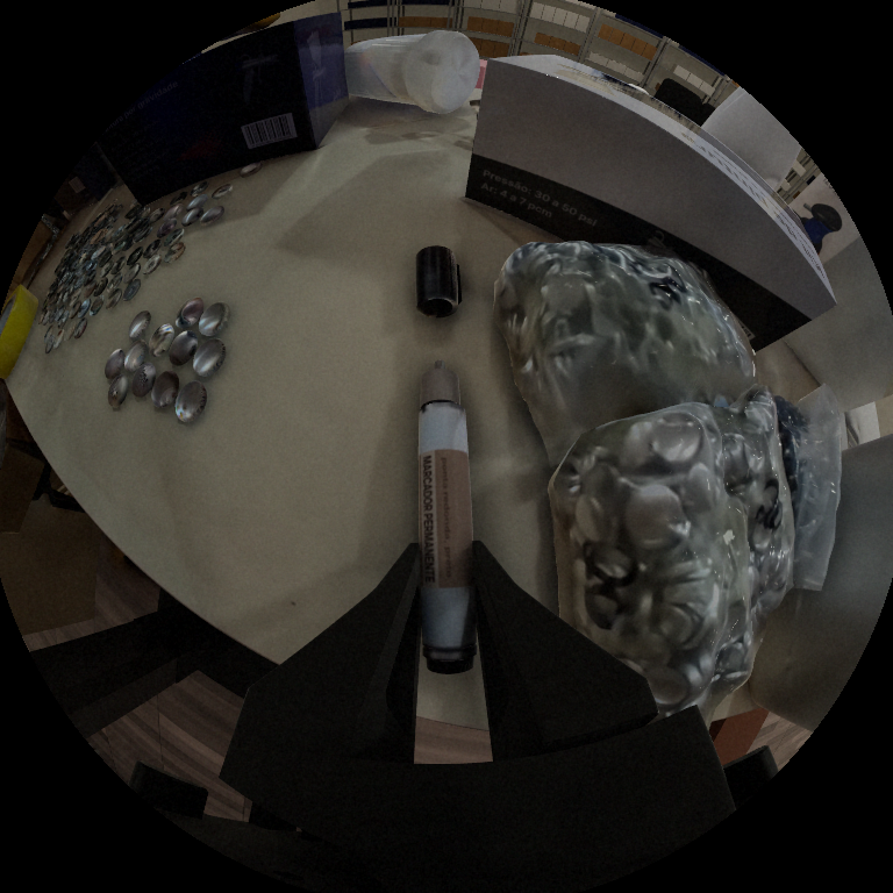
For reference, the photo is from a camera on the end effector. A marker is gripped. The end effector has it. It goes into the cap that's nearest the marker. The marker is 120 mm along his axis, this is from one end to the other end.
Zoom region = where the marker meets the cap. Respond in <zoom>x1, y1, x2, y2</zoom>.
<zoom>330, 250, 540, 460</zoom>
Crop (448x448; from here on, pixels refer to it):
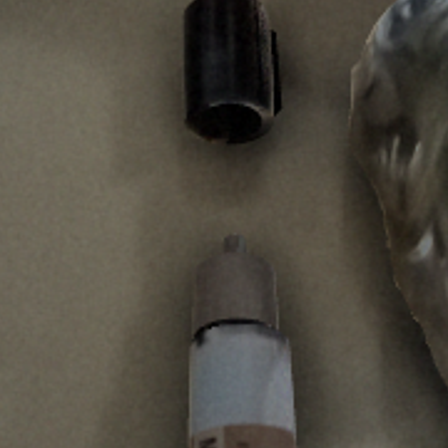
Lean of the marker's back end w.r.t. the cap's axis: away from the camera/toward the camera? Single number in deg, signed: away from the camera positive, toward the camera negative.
-10
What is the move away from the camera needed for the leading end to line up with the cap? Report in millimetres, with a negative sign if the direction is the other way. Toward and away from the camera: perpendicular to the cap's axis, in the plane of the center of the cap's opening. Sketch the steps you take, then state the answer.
Leading end at (233, 235), cap at (229, 122)
Gap along the axis ≈ 26.2 mm
Pushed straight in, it lands at (230, 129)
Its miss has a component of 7.0 px away from the camera
Scale that way ≈ 2.58 px/mm
Offset = 7.0 / 2.58 = 2.7 mm
Answer: -2.7
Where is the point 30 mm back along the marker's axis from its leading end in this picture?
(237, 371)
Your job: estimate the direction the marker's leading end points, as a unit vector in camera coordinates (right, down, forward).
[-0.03, -0.94, 0.35]
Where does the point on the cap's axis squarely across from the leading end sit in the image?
(232, 230)
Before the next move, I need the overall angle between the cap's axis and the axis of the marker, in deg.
10°
